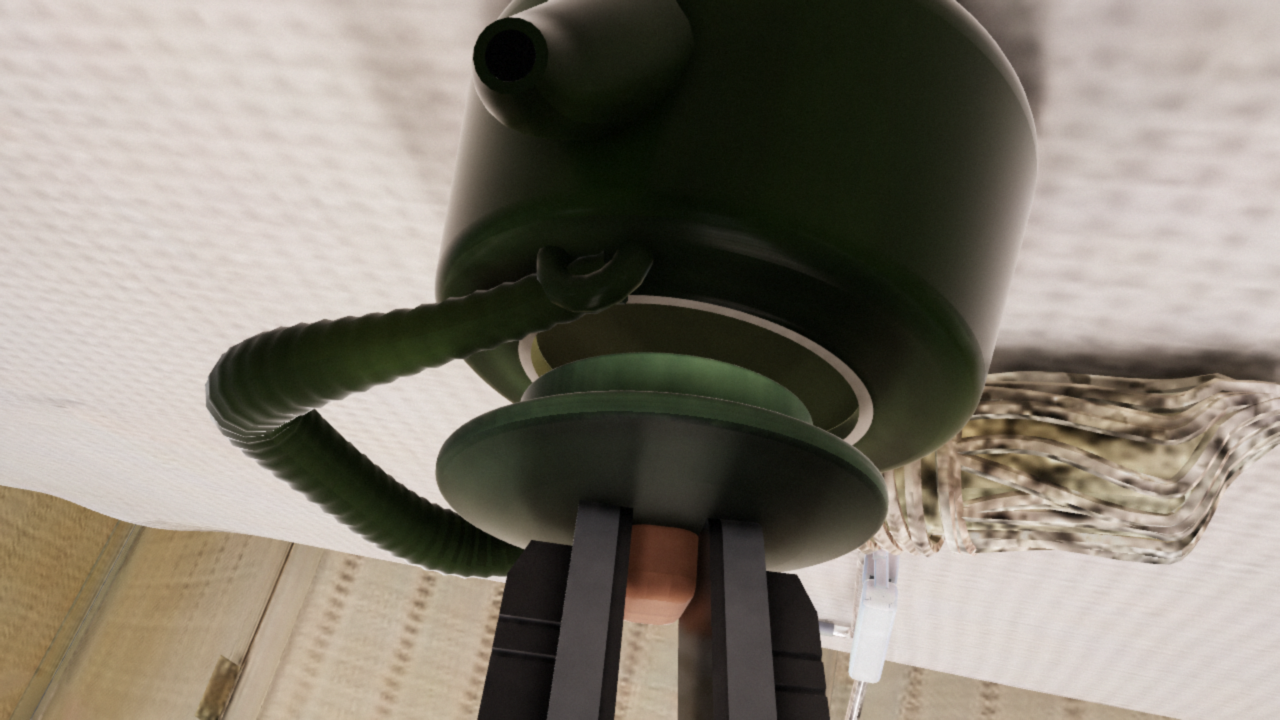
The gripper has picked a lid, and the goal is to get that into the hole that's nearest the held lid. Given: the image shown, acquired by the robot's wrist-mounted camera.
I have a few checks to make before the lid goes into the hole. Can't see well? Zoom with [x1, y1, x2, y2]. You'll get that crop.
[410, 0, 1130, 720]
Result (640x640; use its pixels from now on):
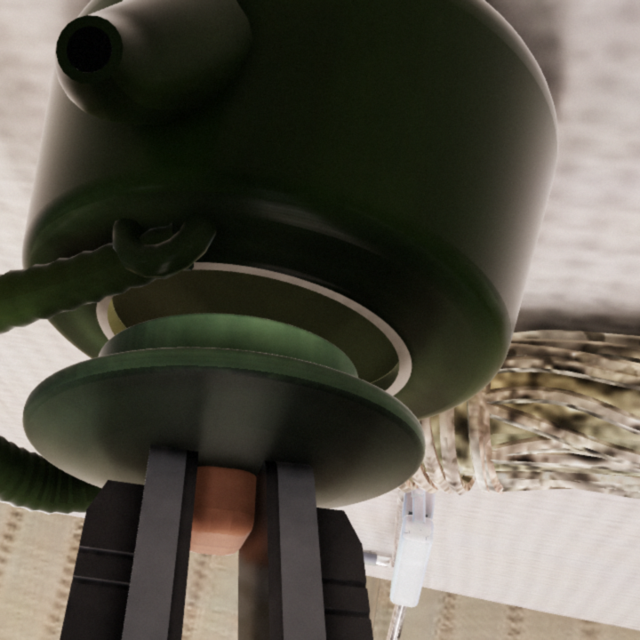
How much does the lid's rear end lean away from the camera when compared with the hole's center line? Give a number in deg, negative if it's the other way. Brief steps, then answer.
Leading end at (226, 377)
20 mm back along its center line: (217, 497)
If it were straight, that would be at (199, 496)
The difference has a component of 1.7 px towards the camera
At about 1.68 px/mm, that's 1.7 / 1.68 = 1.0 mm
Its rear end leans asin(1.0 / 20) = 3° that way, so its leading end points away from the camera
Final answer: -3
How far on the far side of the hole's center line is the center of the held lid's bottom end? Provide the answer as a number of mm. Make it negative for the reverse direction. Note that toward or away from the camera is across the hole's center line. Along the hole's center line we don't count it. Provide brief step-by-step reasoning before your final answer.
Leading end at (226, 377), hole at (249, 350)
Gap along the axis ≈ 10.2 mm
Pushed straight in, it lands at (239, 322)
Its miss has a component of 24.6 px towards the camera
Scale that way ≈ 2.52 px/mm
Offset = 24.6 / 2.52 = 9.8 mm
Final answer: -9.8
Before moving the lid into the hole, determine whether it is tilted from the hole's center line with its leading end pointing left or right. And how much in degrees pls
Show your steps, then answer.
Leading end at (226, 377)
20 mm back along its center line: (217, 497)
If it were straight, that would be at (199, 496)
The difference has a component of 17.5 px right
At about 6.65 px/mm, that's 17.5 / 6.65 = 2.6 mm
Its rear end leans asin(2.6 / 20) = 7° that way, so its leading end points left
Final answer: left, 7°
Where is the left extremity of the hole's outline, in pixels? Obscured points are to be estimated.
(106, 318)
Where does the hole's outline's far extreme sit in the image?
(236, 402)
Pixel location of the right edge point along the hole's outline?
(394, 382)
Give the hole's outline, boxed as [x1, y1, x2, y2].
[108, 270, 399, 410]
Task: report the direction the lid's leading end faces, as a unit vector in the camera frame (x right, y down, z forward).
[0.08, -0.87, 0.49]
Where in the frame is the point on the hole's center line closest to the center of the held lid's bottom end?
(237, 402)
